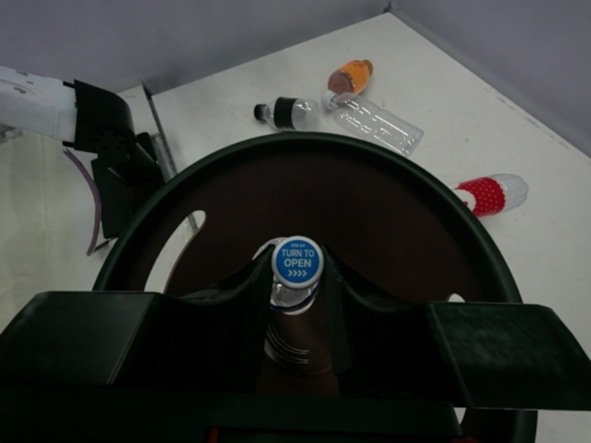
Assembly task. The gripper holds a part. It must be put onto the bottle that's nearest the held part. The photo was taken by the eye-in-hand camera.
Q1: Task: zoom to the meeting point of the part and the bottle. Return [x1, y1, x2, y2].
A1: [240, 210, 380, 350]
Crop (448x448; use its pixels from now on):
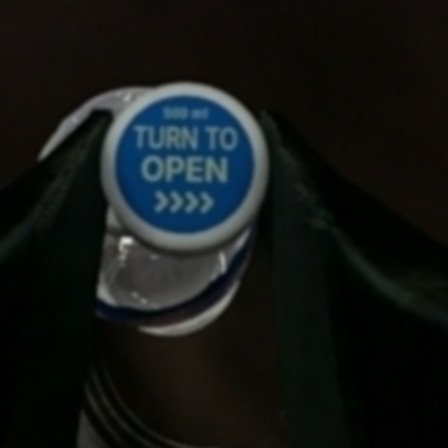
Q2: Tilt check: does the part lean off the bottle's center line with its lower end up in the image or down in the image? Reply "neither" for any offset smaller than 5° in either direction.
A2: neither
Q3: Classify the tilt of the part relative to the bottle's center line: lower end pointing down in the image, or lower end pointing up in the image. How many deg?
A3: Up, 3°
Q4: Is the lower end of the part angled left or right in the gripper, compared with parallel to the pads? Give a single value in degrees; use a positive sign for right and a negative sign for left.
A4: 0
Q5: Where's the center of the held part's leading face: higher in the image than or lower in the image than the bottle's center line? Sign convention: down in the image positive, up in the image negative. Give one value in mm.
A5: 7.0
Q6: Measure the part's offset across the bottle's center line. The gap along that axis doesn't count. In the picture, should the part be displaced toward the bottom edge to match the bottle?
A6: No
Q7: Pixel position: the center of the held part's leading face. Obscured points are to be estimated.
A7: [185, 176]
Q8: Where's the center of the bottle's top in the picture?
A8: [122, 149]
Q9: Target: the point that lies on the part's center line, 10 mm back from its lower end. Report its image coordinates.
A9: [184, 167]
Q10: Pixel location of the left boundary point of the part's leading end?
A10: [106, 177]
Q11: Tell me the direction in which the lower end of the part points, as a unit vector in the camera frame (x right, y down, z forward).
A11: [0.03, 0.36, 0.93]
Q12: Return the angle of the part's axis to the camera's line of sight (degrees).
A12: 10°
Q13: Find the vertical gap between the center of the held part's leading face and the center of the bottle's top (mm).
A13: 4.6 mm
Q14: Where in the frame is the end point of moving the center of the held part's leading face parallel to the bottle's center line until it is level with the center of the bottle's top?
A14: [186, 182]
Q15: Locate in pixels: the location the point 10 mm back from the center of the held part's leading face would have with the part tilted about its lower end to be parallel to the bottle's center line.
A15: [184, 164]
